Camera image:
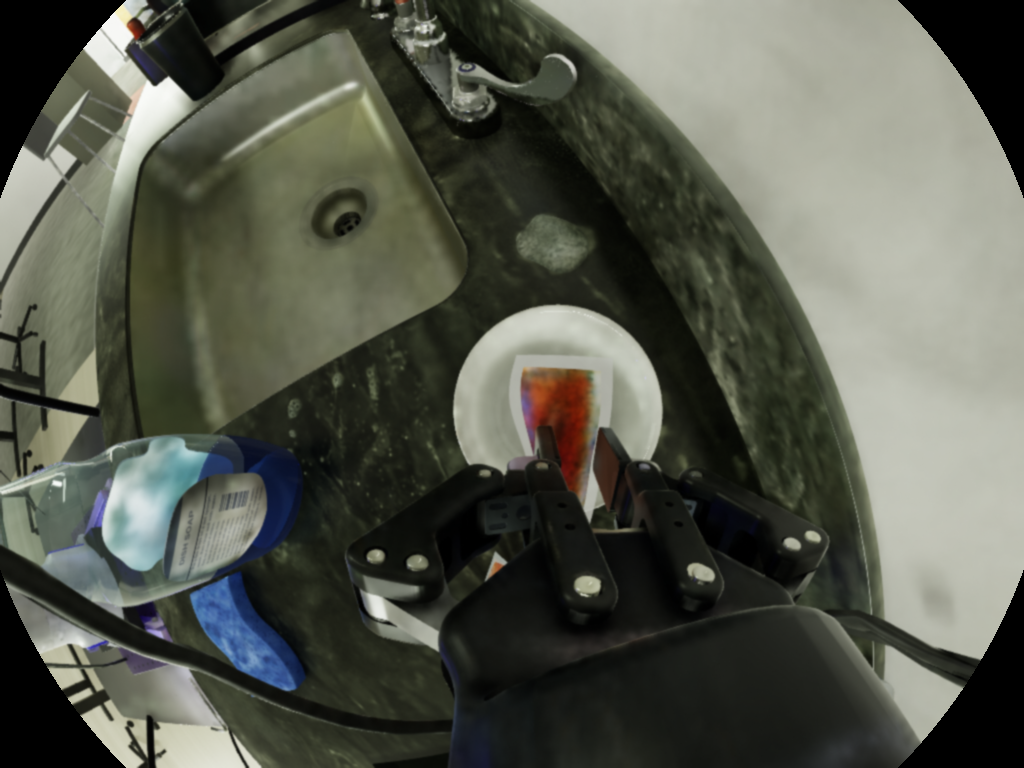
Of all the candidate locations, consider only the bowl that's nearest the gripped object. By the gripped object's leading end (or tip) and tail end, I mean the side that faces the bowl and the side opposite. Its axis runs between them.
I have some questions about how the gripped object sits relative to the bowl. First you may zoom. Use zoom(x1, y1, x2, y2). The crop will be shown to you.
zoom(250, 190, 750, 690)
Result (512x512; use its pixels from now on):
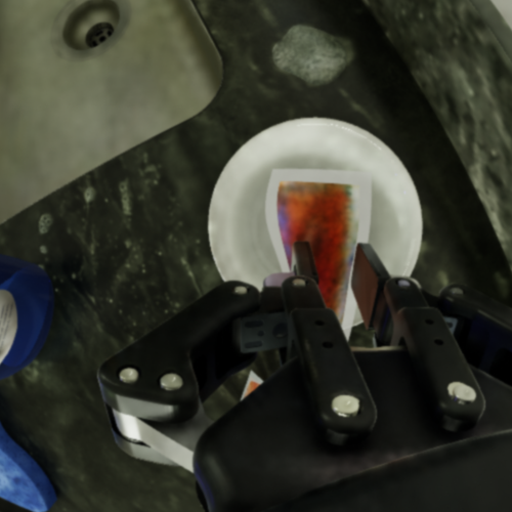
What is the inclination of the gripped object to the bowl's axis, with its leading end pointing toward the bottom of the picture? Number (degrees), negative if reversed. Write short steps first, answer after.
Leading end at (309, 271)
10 mm back along its center line: (311, 278)
If it were straight, that would be at (311, 272)
The difference has a component of 6.8 px toward the bottom of the picture
At about 2.3 px/mm, that's 6.8 / 2.3 = 3.0 mm
Its tail end leans asin(3.0 / 10) = 17° that way, so its leading end points toward the top of the picture
Answer: -17
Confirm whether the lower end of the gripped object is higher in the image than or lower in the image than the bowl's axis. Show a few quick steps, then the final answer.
Leading end at (309, 271), bowl at (319, 222)
Gap along the axis ≈ 27.0 mm
Pushed straight in, it lands at (303, 268)
Its miss has a component of 45.9 px toward the bottom of the picture
Scale that way ≈ 1.89 px/mm
Offset = 45.9 / 1.89 = 24.3 mm
Answer: Lower
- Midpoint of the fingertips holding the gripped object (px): (329, 262)
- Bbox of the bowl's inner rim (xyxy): [212, 121, 418, 328]
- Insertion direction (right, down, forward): [0.00, 0.14, 0.99]
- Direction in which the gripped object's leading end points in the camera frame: [0.01, -0.15, 0.99]
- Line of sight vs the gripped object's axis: 21°
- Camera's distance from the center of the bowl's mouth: 20.5 cm
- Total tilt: 17°
